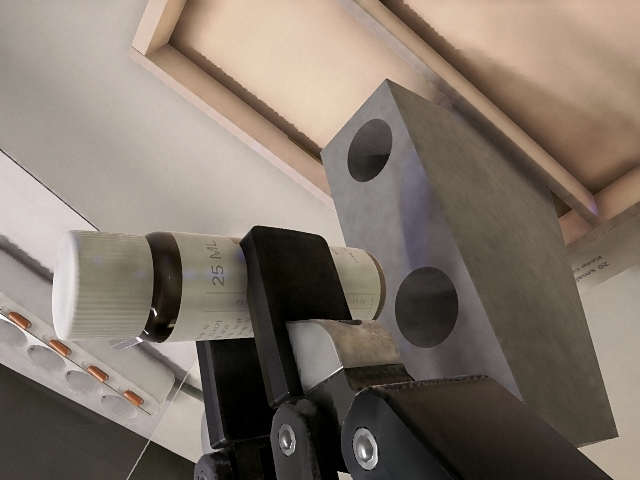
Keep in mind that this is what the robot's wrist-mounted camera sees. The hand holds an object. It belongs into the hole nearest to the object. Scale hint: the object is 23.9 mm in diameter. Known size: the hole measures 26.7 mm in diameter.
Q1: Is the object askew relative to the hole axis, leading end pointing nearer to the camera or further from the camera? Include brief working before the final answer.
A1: Leading end at (360, 289)
50 mm back along its center line: (200, 286)
If it were straight, that would be at (199, 265)
The difference has a component of 3.3 px nearer to the camera
At about 1.71 px/mm, that's 3.3 / 1.71 = 1.9 mm
Its rear end leans asin(1.9 / 50) = 2° that way, so its leading end points further from the camera
Final answer: further

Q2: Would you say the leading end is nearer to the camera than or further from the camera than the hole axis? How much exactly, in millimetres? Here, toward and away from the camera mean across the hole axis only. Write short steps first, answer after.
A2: Leading end at (360, 289), hole at (424, 306)
Gap along the axis ≈ 29.6 mm
Pushed straight in, it lands at (426, 298)
Its miss has a component of 0.9 px nearer to the camera
Scale that way ≈ 2.37 px/mm
Offset = 0.9 / 2.37 = 0.4 mm
Final answer: nearer, 0.4 mm

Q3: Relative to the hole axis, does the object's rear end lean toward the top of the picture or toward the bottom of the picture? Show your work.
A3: Leading end at (360, 289)
50 mm back along its center line: (200, 286)
If it were straight, that would be at (199, 265)
The difference has a component of 20.9 px toward the bottom of the picture
At about 4.41 px/mm, that's 20.9 / 4.41 = 4.7 mm
Its rear end leans asin(4.7 / 50) = 5° that way, so its leading end points toward the top of the picture
Final answer: down

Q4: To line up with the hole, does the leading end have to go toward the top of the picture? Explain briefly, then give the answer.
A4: Leading end at (360, 289), hole at (424, 306)
Gap along the axis ≈ 29.6 mm
Pushed straight in, it lands at (426, 298)
Its miss has a component of 7.8 px toward the top of the picture
Scale that way ≈ 3.04 px/mm
Offset = 7.8 / 3.04 = 2.6 mm
Final answer: no
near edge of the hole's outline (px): (458, 311)
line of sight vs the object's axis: 46°
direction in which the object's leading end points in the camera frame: [0.78, 0.08, 0.62]
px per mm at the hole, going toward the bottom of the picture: 3.0
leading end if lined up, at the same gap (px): (358, 297)
